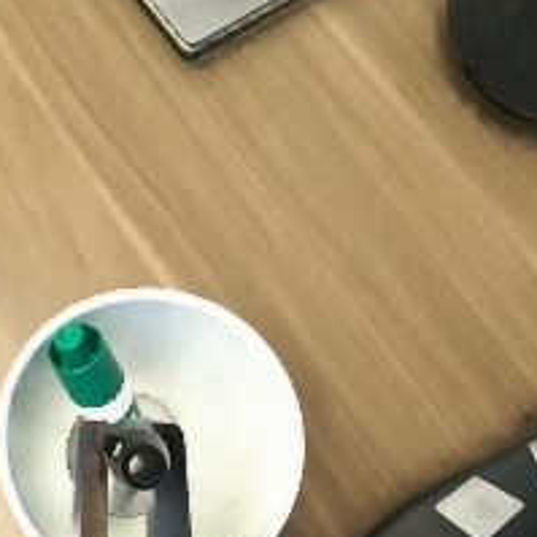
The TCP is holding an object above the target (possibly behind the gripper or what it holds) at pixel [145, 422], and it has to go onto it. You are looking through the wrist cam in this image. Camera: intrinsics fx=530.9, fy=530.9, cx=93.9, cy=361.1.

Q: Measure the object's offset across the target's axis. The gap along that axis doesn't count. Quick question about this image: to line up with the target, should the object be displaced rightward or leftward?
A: It should be displaced rightward.
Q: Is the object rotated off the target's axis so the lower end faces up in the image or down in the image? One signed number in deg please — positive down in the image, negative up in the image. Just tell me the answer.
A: -8
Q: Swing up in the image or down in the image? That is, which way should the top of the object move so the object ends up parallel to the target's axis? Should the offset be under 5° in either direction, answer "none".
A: Up
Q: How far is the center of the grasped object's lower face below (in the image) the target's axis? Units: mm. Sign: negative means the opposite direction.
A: 7.7
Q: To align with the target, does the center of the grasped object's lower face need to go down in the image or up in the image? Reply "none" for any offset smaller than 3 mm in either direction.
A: Up
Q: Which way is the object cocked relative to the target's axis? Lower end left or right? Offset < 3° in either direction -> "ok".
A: ok
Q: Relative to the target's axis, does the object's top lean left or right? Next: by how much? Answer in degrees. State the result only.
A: Left, 1°
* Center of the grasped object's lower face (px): (128, 443)
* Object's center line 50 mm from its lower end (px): (143, 466)
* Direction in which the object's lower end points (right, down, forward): [0.02, 0.08, 1.00]
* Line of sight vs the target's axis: 8°
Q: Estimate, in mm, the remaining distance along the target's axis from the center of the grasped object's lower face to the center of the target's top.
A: Can't tell exactly when looking along the axis: probably 20 to 37 mm. A side view would help.
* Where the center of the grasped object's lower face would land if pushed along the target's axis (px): (122, 449)
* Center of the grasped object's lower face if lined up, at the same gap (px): (155, 412)
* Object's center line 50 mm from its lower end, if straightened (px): (148, 423)
